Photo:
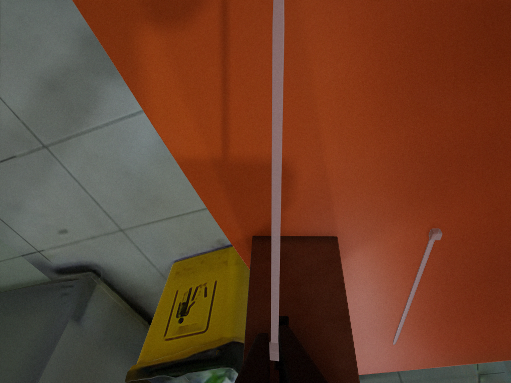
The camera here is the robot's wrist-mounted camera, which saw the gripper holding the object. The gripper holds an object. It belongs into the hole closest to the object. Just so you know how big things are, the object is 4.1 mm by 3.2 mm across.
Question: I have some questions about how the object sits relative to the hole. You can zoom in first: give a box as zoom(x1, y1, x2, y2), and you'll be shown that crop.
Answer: zoom(210, 260, 330, 380)
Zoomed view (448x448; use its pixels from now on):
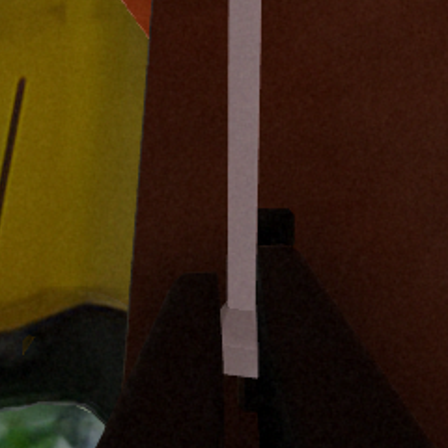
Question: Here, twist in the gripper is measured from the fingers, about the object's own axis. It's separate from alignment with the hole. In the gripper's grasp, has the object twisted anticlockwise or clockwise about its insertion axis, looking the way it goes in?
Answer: Clockwise
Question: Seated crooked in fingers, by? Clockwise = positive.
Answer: +9°
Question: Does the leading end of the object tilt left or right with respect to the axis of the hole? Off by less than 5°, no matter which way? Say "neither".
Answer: neither
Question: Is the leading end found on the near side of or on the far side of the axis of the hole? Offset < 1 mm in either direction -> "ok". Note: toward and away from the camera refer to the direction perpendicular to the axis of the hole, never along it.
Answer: near side
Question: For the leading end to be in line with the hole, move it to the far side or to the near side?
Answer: far side
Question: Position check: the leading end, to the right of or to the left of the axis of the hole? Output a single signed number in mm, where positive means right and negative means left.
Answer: -2.3
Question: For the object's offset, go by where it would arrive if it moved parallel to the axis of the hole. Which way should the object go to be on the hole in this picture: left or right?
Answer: right
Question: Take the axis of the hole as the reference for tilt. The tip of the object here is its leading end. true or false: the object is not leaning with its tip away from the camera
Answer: true
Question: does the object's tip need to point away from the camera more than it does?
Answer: yes
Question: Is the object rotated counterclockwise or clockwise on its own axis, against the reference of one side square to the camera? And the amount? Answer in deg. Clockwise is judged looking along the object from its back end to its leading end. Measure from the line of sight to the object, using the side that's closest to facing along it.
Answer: clockwise, 6°
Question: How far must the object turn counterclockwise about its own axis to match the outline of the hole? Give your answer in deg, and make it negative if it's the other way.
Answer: 6
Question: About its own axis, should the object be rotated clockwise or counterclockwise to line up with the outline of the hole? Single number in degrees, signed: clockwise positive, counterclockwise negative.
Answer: -6
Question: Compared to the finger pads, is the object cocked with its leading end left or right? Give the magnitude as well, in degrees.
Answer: left, 1°
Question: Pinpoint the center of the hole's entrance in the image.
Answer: (267, 387)
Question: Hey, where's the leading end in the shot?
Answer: (239, 362)
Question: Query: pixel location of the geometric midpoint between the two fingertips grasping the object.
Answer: (236, 326)
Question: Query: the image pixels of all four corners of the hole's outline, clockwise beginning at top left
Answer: (238, 362), (296, 364), (297, 413), (237, 411)
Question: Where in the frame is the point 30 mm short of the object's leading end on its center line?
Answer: (242, 74)
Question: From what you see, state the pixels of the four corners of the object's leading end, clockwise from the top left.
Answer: (215, 342), (267, 348), (263, 384), (210, 377)
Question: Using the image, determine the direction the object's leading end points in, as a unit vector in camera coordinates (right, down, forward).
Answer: [0.02, 0.87, 0.49]
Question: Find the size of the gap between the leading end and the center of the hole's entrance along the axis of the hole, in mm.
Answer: 11.3 mm
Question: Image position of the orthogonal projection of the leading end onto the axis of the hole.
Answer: (267, 325)
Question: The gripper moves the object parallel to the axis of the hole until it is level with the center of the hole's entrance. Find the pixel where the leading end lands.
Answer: (240, 424)
